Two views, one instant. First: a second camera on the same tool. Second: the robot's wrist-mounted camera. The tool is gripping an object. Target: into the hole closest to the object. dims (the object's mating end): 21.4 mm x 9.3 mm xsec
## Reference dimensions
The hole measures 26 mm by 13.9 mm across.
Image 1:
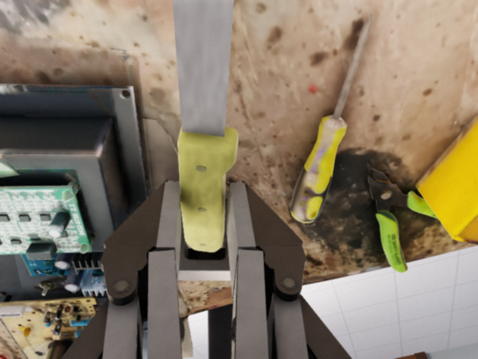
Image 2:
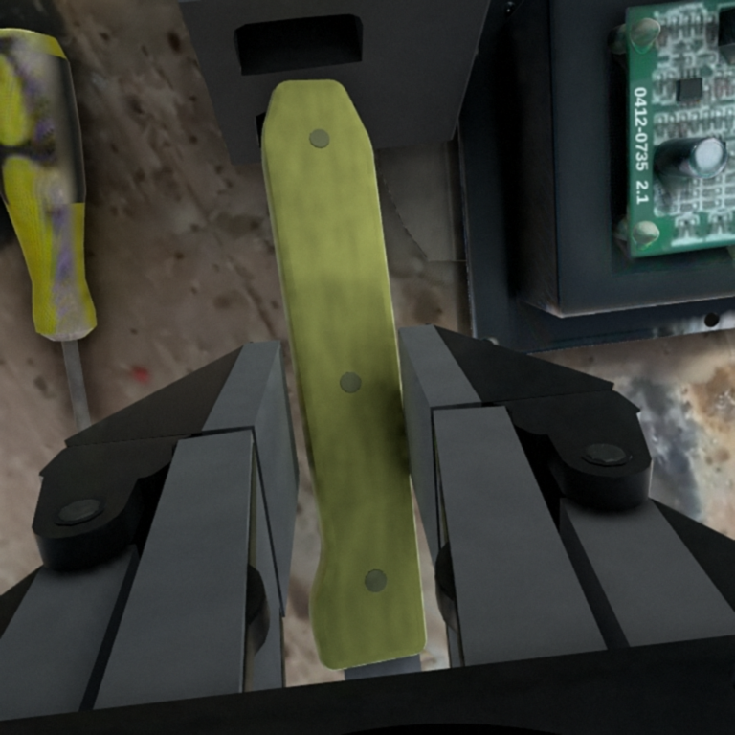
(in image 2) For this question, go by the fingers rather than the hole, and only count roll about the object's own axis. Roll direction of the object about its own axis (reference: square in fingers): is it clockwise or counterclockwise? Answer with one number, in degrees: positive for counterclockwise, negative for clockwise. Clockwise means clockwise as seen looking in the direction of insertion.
-9
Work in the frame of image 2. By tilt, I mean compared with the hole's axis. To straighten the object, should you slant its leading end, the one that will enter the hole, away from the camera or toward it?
away
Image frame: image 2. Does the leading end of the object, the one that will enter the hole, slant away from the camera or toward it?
toward
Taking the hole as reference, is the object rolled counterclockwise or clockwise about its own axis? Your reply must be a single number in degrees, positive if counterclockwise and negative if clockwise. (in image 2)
-7
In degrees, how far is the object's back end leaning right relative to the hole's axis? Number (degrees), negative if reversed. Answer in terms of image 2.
-1
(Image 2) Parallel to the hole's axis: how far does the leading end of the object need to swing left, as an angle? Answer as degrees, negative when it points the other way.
1
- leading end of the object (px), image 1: (205, 245)
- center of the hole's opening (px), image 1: (205, 248)
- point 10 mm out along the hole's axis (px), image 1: (205, 245)
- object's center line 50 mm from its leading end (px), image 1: (204, 209)
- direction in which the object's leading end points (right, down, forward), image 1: [-0.08, 0.50, 0.86]
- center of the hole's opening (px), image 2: (299, 44)
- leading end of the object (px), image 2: (307, 88)
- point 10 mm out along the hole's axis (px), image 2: (305, 86)
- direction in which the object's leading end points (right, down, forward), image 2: [-0.13, -0.99, 0.11]
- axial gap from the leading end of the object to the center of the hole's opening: 10.7 mm
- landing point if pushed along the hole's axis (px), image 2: (300, 44)
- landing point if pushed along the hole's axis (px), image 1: (205, 249)
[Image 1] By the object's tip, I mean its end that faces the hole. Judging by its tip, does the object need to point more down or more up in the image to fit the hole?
up
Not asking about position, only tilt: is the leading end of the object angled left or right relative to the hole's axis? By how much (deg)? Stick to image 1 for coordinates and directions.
left, 1°
